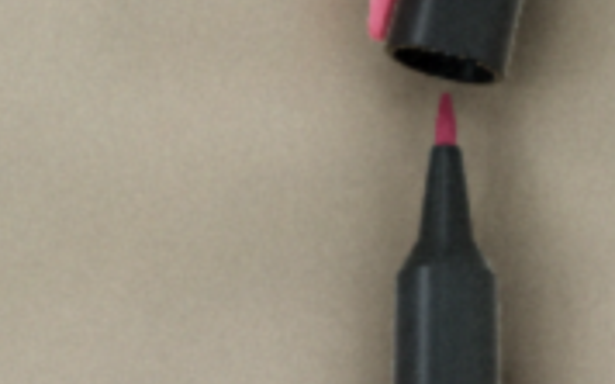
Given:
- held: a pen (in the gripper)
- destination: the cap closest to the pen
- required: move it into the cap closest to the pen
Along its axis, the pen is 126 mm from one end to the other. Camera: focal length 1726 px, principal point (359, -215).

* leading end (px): (445, 92)
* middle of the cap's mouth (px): (443, 66)
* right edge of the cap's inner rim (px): (494, 78)
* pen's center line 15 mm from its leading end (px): (446, 268)
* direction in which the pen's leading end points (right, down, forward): [0.03, -0.85, 0.52]
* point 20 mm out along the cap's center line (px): (387, 305)
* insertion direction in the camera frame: [0.24, -0.90, 0.37]
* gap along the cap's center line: 2 mm
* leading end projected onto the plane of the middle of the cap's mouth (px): (450, 73)
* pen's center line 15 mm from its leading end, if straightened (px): (404, 268)

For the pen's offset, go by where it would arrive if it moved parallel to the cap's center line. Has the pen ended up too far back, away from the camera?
Yes

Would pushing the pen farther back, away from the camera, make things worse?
Yes

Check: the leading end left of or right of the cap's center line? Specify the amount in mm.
1 mm right

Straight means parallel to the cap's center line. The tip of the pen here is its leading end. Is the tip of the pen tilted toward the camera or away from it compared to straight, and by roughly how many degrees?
Away from the camera, 9.5°
